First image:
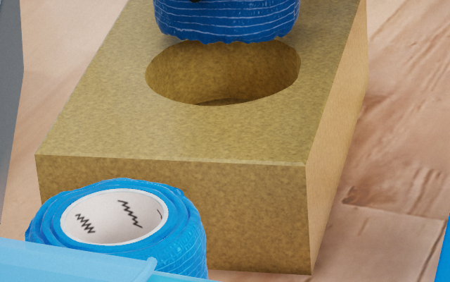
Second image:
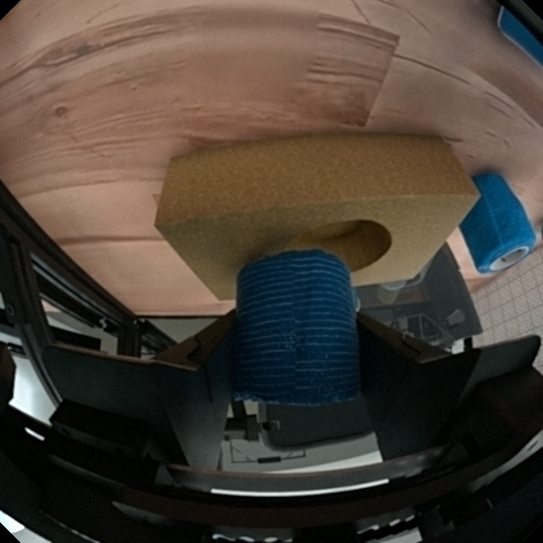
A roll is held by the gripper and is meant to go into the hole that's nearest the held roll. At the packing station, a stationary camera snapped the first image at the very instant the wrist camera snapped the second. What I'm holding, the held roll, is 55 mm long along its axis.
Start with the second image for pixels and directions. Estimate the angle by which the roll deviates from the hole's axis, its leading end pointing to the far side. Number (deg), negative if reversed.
1
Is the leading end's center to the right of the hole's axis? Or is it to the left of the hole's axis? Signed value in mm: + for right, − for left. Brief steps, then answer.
Leading end at [293, 273], hole at [337, 253]
Gap along the axis ≈ 6.0 mm
Pushed straight in, it lands at [291, 261]
Its miss has a component of 46.8 px left
Scale that way ≈ 2.22 px/mm
Offset = 46.8 / 2.22 = 21.1 mm
=> -21.1
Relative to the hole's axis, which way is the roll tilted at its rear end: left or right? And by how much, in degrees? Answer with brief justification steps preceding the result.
Leading end at [293, 273]
50 mm back along its center line: [295, 390]
If it were straight, that would be at [305, 389]
The difference has a component of 9.8 px left
At about 2.57 px/mm, that's 9.8 / 2.57 = 3.8 mm
Its rear end leans asin(3.8 / 50) = 4° that way, so its leading end points right
=> 4° left
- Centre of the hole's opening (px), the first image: [224, 67]
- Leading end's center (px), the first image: [229, 22]
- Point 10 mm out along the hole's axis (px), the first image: [222, 40]
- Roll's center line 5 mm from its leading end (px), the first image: [228, 8]
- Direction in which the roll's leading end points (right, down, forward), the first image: [0.04, 0.91, 0.42]
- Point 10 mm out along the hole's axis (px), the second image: [341, 273]
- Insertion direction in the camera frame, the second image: [-0.08, -0.90, 0.43]
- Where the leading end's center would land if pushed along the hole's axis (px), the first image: [230, 39]
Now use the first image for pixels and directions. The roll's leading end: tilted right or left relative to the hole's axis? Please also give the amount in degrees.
2° left
